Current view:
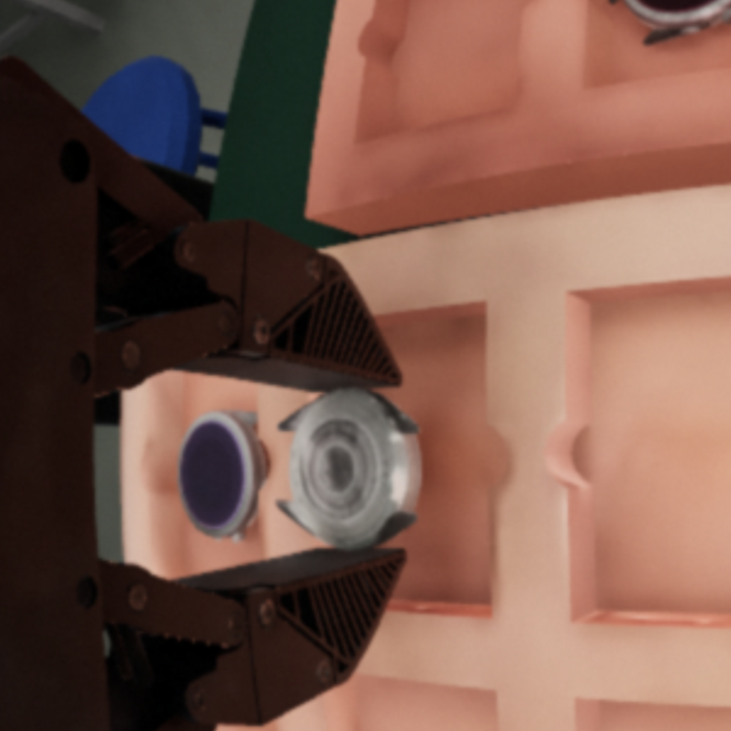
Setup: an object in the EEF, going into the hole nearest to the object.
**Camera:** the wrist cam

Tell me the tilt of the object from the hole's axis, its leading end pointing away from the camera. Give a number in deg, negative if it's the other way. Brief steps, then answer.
If it were straight, the object would be seen about 39° from end-on
It's seen about 39° from end-on
Its back end leans 39 - 39 = 0°
Answer: 0
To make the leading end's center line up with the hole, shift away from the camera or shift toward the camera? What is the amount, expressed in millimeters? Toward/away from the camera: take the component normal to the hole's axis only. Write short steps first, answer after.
Leading end at [361, 468], hole at [392, 462]
Gap along the axis ≈ 3.0 mm
Pushed straight in, it lands at [368, 468]
Its miss has a component of 23.3 px away from the camera
Scale that way ≈ 2.92 px/mm
Offset = 23.3 / 2.92 = 8.0 mm
Answer: Toward, 8.0 mm
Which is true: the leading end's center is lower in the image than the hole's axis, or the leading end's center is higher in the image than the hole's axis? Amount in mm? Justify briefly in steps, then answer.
Leading end at [361, 468], hole at [392, 462]
Gap along the axis ≈ 3.0 mm
Pushed straight in, it lands at [368, 468]
Its miss has a component of 5.4 px down in the image
Scale that way ≈ 3.78 px/mm
Offset = 5.4 / 3.78 = 1.4 mm
Answer: Lower, 1.4 mm
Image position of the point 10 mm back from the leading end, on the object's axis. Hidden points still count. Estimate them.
[337, 469]
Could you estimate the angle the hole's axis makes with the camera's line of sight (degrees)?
37°
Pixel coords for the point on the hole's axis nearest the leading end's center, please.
[385, 462]
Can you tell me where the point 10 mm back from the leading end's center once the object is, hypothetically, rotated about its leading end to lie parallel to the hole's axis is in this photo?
[337, 469]
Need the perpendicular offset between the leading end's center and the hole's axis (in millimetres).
8.1 mm
